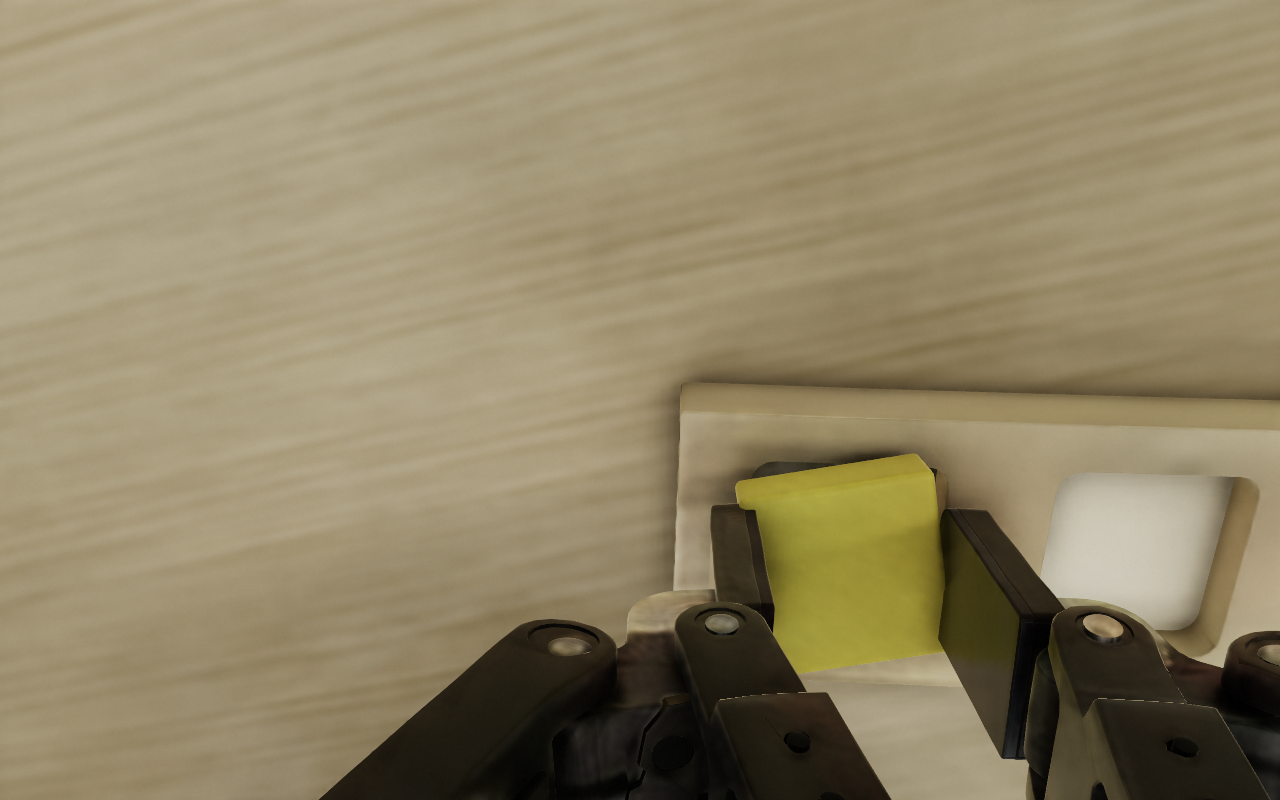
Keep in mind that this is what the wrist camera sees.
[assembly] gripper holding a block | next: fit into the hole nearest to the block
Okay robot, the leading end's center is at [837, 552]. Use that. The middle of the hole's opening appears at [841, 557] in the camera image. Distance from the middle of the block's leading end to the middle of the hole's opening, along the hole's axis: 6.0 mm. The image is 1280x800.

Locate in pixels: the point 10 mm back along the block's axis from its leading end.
[847, 576]
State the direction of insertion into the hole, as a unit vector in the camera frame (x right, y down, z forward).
[0.04, -0.39, 0.92]
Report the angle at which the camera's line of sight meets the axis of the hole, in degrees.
32 degrees
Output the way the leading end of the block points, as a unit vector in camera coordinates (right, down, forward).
[0.01, -0.24, 0.97]
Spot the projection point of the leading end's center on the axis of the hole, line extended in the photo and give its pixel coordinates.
[846, 576]
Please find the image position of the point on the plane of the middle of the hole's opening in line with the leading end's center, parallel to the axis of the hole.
[832, 534]
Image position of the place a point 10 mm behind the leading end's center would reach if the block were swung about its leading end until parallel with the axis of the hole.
[845, 585]
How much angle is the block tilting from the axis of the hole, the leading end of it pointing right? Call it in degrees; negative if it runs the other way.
-4
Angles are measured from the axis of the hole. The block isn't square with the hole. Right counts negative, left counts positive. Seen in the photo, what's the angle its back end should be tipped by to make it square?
4°
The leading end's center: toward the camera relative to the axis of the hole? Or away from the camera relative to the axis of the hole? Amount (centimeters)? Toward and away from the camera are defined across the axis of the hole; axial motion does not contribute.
Toward, 0.5 cm
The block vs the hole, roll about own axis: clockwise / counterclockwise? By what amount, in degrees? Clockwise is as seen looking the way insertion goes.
Counterclockwise, 11 degrees
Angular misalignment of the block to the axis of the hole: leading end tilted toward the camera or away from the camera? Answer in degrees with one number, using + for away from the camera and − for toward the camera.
8
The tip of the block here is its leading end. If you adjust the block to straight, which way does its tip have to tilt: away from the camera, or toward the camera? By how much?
Toward the camera, 8 degrees
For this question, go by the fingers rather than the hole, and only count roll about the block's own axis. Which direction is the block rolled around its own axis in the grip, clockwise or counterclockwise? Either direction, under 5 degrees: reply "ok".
Counterclockwise
